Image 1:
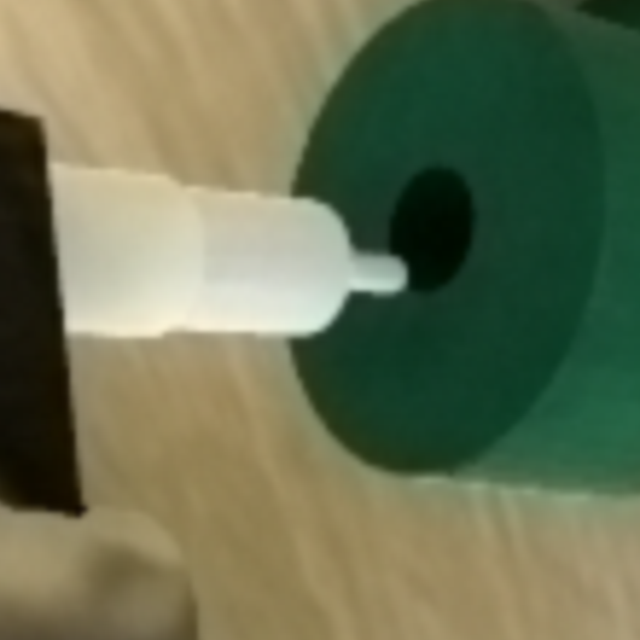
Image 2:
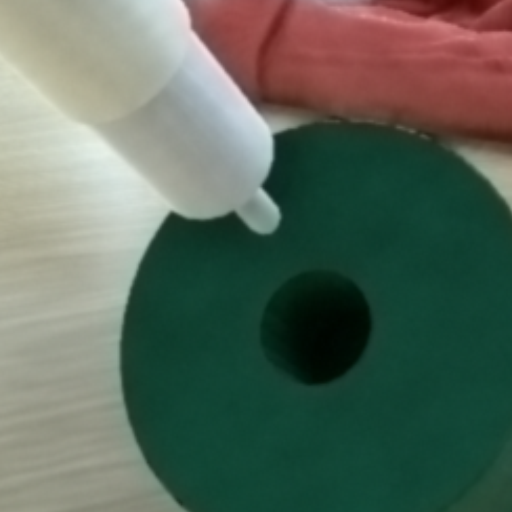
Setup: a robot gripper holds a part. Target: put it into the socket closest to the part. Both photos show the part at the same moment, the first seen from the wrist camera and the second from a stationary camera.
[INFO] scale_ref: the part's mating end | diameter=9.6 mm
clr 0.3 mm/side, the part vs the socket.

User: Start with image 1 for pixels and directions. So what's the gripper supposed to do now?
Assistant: Tilt the part's tail end 4.4° toward the top of the picture and 6.6° away from the viewer, pivoting on its leading end. Shift the part 3.9 mm toward the top of the picture and 5.9 mm away from the viewer. Then guide it straight in.
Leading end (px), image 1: [402, 274]
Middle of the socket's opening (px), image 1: [430, 229]
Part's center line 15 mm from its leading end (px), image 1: [259, 264]
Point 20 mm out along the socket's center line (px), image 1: [234, 188]
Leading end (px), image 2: [270, 224]
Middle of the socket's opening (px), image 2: [314, 326]
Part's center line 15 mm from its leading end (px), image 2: [187, 130]
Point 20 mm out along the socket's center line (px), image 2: [217, 254]
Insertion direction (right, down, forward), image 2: [0.51, 0.25, 0.82]
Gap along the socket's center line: 7.1 mm
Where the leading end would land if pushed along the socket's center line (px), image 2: [300, 251]
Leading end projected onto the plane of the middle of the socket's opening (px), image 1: [469, 287]
